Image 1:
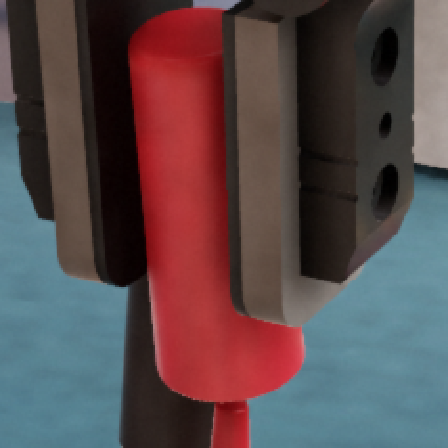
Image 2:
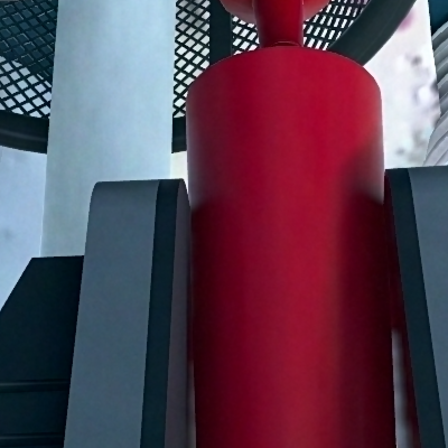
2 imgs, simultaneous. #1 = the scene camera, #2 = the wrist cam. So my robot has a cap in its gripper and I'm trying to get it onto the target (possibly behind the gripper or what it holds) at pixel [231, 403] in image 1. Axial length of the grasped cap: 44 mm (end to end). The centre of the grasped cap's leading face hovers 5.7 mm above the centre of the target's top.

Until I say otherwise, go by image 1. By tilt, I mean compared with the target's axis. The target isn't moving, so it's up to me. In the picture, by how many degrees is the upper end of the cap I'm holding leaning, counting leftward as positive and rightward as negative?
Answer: 6.1°
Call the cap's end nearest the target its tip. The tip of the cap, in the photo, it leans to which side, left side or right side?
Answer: right
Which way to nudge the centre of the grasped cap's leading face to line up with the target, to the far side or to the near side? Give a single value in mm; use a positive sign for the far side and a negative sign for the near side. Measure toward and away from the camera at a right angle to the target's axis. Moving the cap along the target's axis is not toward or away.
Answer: 0.1
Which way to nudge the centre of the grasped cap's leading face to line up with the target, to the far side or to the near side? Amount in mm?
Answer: 0.1 mm to the far side
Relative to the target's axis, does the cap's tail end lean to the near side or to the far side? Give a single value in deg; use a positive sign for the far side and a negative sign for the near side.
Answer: -10.3
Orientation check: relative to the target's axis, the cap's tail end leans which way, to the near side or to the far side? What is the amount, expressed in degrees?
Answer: 10.3 degrees to the near side
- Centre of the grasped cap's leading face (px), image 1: (231, 359)
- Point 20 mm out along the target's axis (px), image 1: (233, 246)
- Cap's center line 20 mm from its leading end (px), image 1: (214, 215)
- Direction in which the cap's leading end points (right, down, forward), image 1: [0.09, 0.87, 0.48]
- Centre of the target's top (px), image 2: (282, 56)
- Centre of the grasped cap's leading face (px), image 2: (283, 101)
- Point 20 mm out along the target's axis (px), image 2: (288, 224)
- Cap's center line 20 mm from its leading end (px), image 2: (291, 308)
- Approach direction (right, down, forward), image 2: [-0.04, -0.73, 0.69]
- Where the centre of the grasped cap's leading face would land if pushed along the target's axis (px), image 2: (282, 58)
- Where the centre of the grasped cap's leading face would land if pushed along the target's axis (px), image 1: (230, 403)
